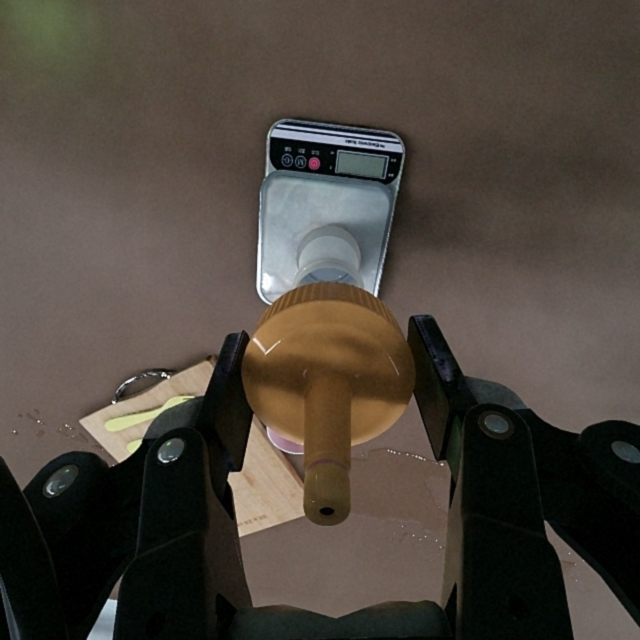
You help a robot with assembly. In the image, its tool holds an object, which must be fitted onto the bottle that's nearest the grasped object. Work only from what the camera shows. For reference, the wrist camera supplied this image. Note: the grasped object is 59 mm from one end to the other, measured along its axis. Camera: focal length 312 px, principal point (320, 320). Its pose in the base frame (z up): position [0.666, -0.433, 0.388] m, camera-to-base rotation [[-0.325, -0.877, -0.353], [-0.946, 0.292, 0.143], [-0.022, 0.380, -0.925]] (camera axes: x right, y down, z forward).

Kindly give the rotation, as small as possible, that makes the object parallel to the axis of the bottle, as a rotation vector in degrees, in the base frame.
[0, 0, 0]
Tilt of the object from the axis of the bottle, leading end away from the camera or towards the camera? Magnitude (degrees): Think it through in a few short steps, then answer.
If it were straight, the object would be seen about 29° from end-on
It's seen about 29° from end-on
Its tail end leans 29 - 29 = 0°
=> 0°
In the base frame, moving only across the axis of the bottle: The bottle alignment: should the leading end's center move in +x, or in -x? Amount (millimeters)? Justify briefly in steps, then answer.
Move right ≈ 0.4 mm, along [-0.31, -0.95, 0.00]
Move away from the camera ≈ 15.1 mm, along [-0.95, 0.31, 0.00]
x: 0.4 × -0.31 + 15.1 × -0.95 = -14.5 mm
=> 14.5 mm -x
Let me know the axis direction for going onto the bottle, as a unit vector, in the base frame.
[0.00, 0.00, -1.00]
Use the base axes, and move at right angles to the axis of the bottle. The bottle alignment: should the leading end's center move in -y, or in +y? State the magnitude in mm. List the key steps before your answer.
Move right ≈ 0.4 mm, along [-0.31, -0.95, 0.00]
Move away from the camera ≈ 15.1 mm, along [-0.95, 0.31, 0.00]
y: 0.4 × -0.95 + 15.1 × 0.31 = 4.3 mm
=> 4.3 mm +y
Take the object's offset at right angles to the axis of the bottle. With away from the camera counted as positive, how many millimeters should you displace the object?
15.1 mm
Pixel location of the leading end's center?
(327, 354)
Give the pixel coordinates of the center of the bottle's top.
(328, 296)
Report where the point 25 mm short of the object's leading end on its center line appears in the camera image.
(327, 397)
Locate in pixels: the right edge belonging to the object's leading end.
(403, 353)
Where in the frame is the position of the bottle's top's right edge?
(363, 295)
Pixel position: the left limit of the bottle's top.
(293, 296)
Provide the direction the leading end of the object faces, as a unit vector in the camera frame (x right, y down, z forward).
[0.03, -0.38, 0.92]
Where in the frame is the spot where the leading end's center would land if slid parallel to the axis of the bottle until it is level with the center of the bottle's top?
(327, 275)
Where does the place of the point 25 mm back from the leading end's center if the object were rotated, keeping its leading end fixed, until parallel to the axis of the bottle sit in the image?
(327, 396)
